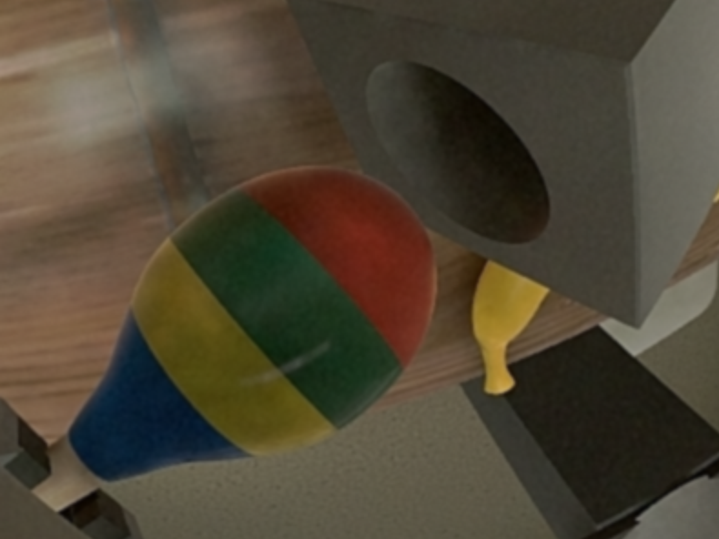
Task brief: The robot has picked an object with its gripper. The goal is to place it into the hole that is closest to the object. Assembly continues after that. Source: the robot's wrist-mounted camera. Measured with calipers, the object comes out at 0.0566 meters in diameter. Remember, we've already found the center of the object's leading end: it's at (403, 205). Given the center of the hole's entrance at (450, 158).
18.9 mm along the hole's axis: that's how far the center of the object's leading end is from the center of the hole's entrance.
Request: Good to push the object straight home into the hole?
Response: No. Tilt the object's tail end 5 degrees toward the camera, pivoting on its leading end. Shift the object 3.7 mm away from the camera. Then push it straight in.
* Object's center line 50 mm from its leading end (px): (235, 349)
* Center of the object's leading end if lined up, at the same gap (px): (399, 208)
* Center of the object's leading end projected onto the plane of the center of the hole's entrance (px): (455, 154)
